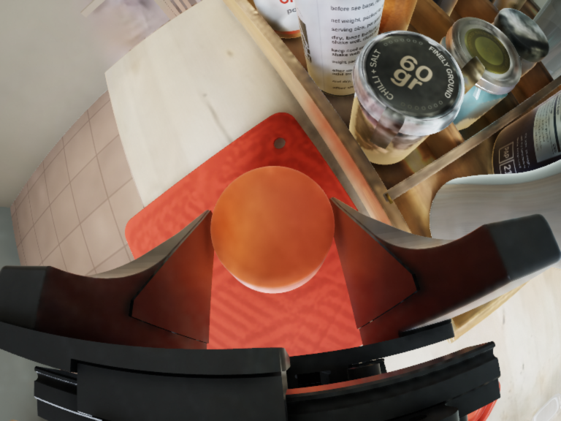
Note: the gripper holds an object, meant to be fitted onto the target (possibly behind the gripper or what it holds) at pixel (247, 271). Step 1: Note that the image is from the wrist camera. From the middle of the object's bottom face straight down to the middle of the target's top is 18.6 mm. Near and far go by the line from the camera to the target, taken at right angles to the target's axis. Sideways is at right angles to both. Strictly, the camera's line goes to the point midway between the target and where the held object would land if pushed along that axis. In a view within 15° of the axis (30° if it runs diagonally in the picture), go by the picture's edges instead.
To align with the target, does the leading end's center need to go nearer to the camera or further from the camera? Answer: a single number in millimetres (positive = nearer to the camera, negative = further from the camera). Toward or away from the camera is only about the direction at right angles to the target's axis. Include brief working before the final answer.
Leading end at [273, 237], target at [247, 271]
Gap along the axis ≈ 18.6 mm
Pushed straight on, it lands at [278, 236]
Its miss has a component of 41.6 px nearer to the camera
Scale that way ≈ 1.3 px/mm
Offset = 41.6 / 1.3 = 32.0 mm
Answer: -32.0
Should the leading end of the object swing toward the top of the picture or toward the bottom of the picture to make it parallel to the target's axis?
Up
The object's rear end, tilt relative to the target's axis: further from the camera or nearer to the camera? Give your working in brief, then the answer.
Leading end at [273, 237]
30 mm back along its center line: [268, 227]
If it were straight, that would be at [262, 239]
The difference has a component of 9.8 px nearer to the camera
At about 1.76 px/mm, that's 9.8 / 1.76 = 5.6 mm
Its rear end leans asin(5.6 / 30) = 11° that way, so its leading end points further from the camera
Answer: Nearer
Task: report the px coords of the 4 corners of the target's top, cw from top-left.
[120, 226], [287, 104], [417, 313], [219, 405]
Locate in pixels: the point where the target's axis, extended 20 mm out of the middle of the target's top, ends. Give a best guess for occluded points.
[238, 275]
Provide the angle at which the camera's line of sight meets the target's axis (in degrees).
19°
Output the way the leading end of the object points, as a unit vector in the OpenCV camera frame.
[0.06, 0.28, 0.96]
